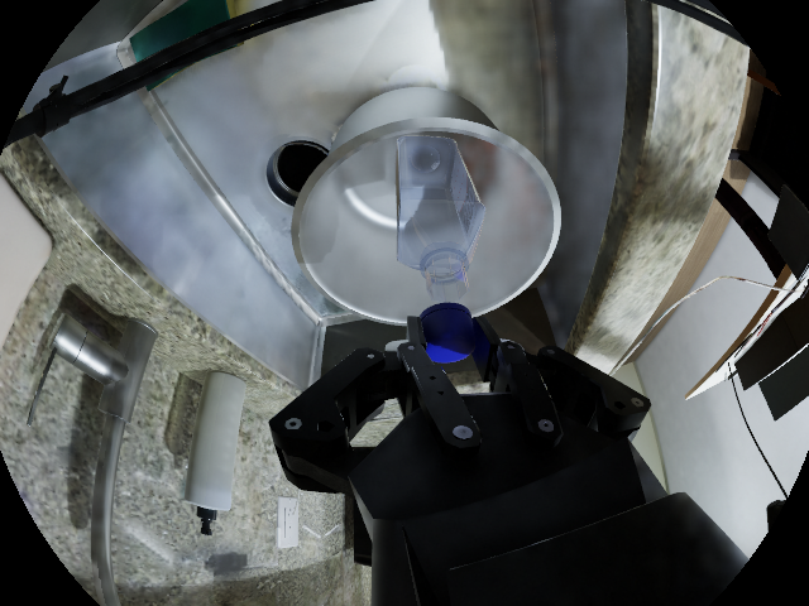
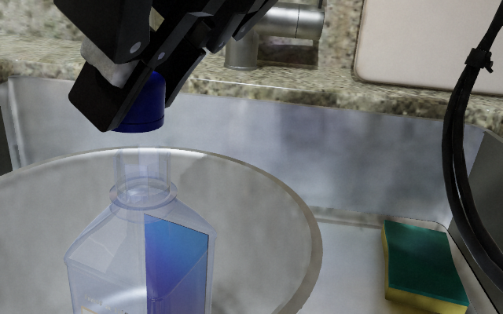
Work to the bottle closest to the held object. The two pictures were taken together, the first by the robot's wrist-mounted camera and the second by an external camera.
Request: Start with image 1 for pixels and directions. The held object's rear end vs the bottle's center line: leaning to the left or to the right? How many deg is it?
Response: 0°

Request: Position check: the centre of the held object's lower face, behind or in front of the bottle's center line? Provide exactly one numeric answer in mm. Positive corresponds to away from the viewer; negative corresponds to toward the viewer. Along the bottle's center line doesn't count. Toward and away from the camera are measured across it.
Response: 8

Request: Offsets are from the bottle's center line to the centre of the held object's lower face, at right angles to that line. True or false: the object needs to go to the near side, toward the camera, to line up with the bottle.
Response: True

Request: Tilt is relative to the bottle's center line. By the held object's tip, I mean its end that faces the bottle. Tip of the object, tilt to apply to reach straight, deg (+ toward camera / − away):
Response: 4°

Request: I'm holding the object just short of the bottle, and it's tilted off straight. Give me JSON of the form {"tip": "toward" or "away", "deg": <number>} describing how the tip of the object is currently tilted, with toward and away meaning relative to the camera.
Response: {"tip": "away", "deg": 4}

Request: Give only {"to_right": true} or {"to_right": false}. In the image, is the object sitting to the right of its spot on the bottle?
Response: {"to_right": false}

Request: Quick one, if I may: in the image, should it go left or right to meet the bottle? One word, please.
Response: right
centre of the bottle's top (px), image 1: [448, 291]
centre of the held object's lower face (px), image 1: [445, 319]
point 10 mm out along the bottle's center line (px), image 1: [450, 304]
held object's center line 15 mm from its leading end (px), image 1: [447, 340]
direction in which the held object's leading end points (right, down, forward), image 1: [-0.02, -0.76, 0.65]
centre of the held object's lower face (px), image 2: [129, 119]
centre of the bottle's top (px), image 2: [142, 154]
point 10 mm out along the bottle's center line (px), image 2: [141, 134]
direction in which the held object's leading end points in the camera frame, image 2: [-0.15, 0.89, 0.42]
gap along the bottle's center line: 14 mm
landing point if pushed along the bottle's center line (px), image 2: [130, 147]
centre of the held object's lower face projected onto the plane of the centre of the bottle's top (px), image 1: [442, 300]
